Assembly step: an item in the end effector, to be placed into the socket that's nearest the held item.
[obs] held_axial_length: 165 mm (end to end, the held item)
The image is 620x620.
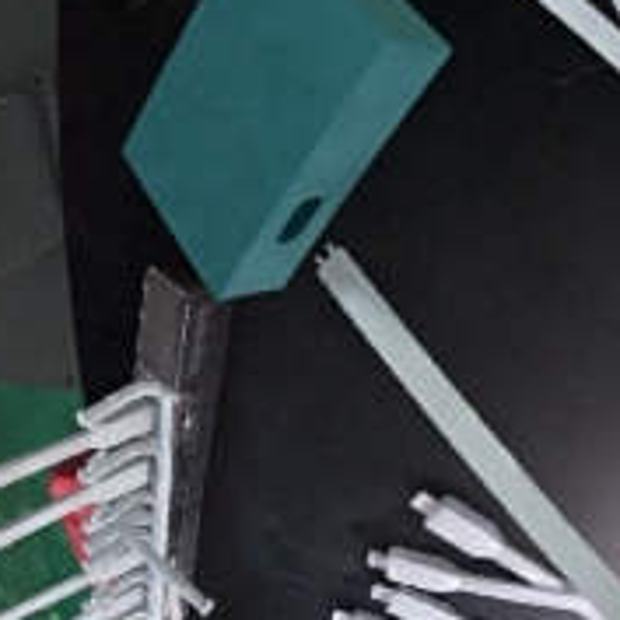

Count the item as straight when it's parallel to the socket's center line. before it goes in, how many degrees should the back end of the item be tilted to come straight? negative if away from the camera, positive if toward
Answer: +5°
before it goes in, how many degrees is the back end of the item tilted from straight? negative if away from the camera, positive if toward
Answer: -5°
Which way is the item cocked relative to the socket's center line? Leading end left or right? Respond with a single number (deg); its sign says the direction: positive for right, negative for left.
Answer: -1
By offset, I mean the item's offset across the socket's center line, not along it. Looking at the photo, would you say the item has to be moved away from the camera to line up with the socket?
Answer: No
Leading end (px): [322, 251]
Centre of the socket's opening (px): [299, 220]
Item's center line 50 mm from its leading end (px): [521, 486]
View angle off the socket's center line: 63°
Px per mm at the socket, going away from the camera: 2.7
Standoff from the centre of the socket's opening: 6 mm
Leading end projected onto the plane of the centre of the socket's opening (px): [302, 225]
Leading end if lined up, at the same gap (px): [319, 246]
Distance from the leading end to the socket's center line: 2 mm
